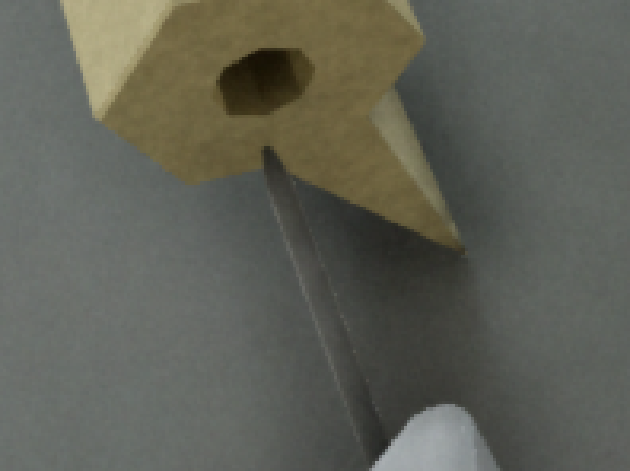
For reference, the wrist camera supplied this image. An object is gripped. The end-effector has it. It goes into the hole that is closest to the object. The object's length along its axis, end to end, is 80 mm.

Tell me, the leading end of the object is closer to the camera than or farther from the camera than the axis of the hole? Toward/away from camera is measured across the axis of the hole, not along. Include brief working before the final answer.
Leading end at (266,147), hole at (263,82)
Gap along the axis ≈ 2.4 mm
Pushed straight in, it lands at (257,124)
Its miss has a component of 37.0 px farther from the camera
Scale that way ≈ 7.51 px/mm
Offset = 37.0 / 7.51 = 4.9 mm
=> farther
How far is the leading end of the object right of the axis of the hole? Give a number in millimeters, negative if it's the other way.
-1.6
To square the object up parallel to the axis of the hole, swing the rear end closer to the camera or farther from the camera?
closer
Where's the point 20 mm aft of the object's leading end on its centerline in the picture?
(354,389)
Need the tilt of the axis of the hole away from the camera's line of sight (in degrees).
54°
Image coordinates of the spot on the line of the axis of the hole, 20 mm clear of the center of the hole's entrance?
(345,299)
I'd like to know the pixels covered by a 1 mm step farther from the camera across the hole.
7.7
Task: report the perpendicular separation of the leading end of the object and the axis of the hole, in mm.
5.2 mm
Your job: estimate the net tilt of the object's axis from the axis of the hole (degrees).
14°
